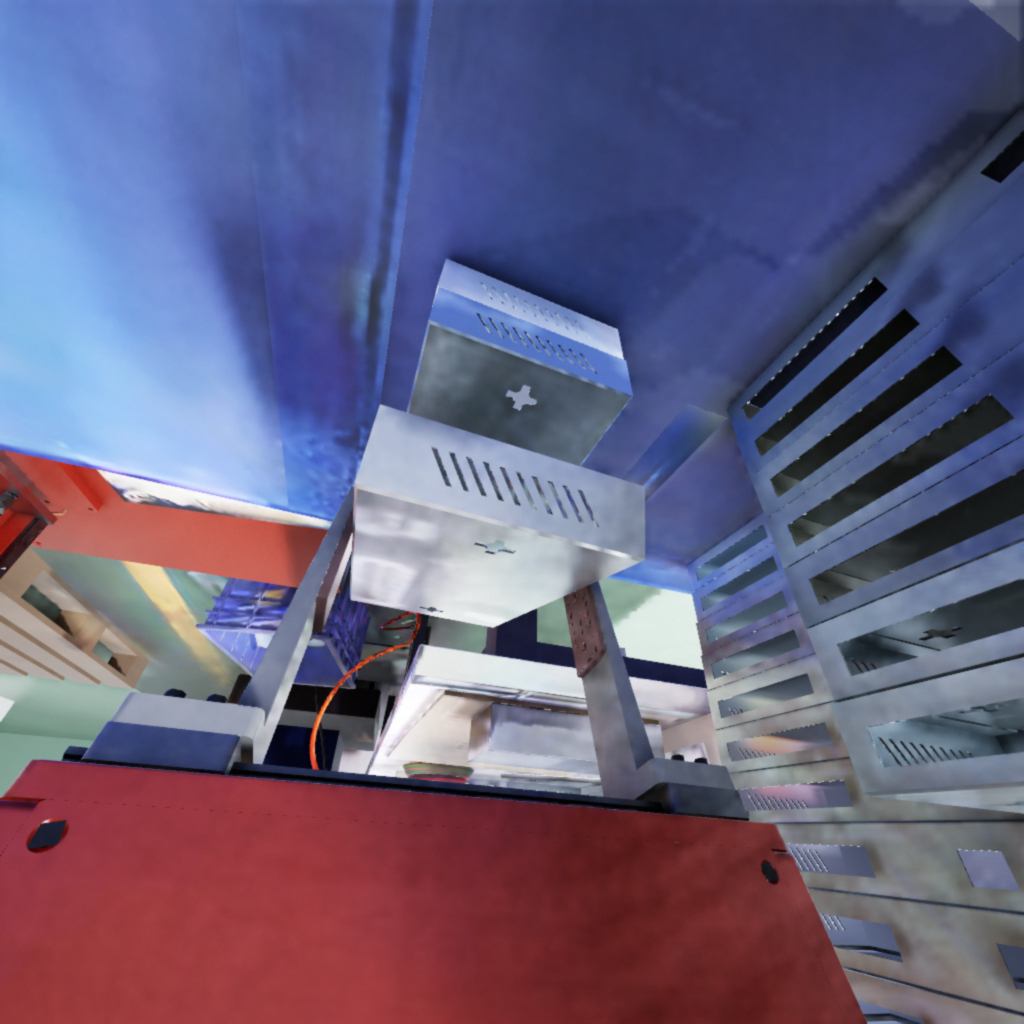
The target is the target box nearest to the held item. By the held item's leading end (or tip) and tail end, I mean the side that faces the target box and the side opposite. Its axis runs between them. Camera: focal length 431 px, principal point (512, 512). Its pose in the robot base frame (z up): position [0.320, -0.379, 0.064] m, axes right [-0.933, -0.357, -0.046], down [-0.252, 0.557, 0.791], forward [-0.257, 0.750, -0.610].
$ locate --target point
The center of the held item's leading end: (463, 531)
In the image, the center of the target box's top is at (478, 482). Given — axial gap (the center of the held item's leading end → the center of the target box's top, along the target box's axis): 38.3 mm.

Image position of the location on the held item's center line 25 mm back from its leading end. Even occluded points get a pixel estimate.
(454, 580)
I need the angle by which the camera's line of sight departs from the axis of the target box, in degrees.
49°
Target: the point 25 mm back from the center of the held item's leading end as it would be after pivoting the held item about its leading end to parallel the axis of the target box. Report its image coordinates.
(457, 576)
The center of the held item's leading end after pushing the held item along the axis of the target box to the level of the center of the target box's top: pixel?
(471, 473)
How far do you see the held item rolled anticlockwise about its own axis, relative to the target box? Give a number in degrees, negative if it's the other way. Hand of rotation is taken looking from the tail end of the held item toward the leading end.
0
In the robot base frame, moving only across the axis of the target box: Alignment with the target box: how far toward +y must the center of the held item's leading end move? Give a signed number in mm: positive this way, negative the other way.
5.2
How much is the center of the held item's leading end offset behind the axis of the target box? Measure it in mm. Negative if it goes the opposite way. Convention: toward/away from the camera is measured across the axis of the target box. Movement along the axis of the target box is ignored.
-6.2
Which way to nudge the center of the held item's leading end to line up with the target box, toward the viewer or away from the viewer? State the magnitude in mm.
away, 6.2 mm
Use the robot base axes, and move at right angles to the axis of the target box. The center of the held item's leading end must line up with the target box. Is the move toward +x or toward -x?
-x
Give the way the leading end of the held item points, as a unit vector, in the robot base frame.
[0.00, -0.23, -0.97]
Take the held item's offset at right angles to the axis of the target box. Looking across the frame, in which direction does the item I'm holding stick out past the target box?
To the left.
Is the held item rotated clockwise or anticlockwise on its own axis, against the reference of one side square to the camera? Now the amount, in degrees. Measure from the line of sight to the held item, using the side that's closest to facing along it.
clockwise, 10°
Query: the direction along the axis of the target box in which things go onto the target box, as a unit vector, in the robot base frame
[0.00, 0.00, -1.00]
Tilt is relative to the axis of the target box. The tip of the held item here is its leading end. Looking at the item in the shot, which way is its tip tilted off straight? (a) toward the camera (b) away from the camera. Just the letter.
a
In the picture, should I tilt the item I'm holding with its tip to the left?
Yes
